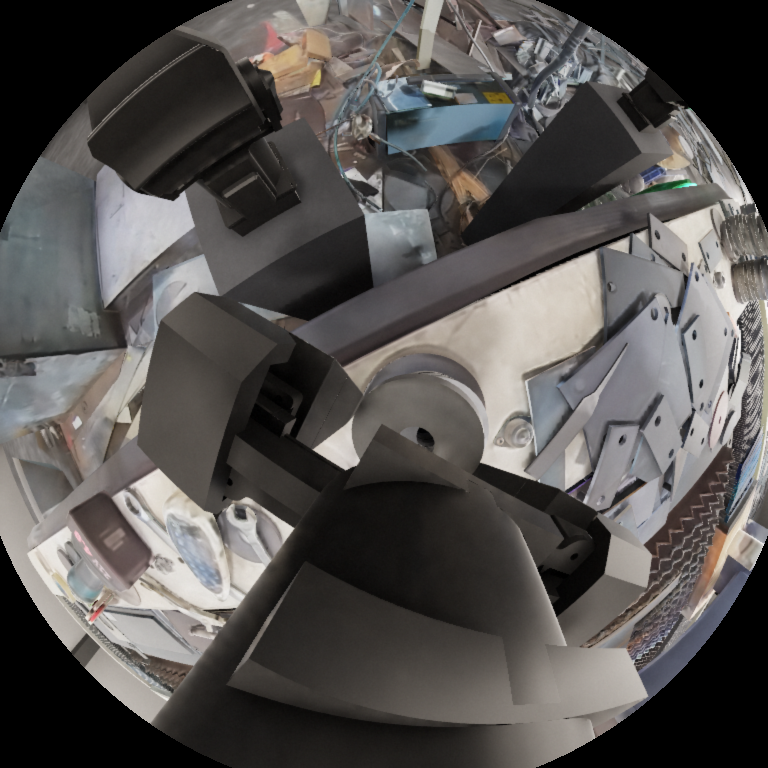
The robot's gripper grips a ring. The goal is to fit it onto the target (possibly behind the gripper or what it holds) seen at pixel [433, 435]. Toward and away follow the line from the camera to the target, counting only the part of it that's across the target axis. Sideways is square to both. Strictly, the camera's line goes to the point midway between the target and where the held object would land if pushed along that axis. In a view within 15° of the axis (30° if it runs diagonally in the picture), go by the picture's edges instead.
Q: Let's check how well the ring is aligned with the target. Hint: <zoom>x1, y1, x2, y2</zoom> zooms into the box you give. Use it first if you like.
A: <zoom>290, 320, 530, 560</zoom>
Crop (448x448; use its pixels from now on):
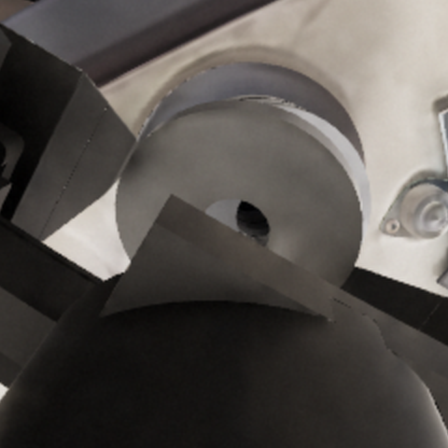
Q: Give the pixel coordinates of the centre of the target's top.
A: [268, 216]
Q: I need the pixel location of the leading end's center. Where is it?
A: [239, 216]
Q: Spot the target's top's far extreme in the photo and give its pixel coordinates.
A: [308, 301]
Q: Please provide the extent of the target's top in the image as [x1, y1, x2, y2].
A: [157, 106, 371, 312]
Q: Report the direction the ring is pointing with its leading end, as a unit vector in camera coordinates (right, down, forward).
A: [0.27, -0.33, 0.90]
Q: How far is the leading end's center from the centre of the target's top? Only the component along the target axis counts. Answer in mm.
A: 15.8 mm
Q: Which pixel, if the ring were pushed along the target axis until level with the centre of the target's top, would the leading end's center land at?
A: [233, 201]
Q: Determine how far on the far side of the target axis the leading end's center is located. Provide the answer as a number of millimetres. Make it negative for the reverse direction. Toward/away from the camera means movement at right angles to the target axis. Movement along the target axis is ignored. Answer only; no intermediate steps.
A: -10.2
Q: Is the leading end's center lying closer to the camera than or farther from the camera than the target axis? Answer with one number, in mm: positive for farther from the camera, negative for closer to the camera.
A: -10.2
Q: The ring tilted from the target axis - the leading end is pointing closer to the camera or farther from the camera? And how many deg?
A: Closer, 3°
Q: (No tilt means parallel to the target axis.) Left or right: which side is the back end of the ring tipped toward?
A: Left
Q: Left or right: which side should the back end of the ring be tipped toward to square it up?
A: Right
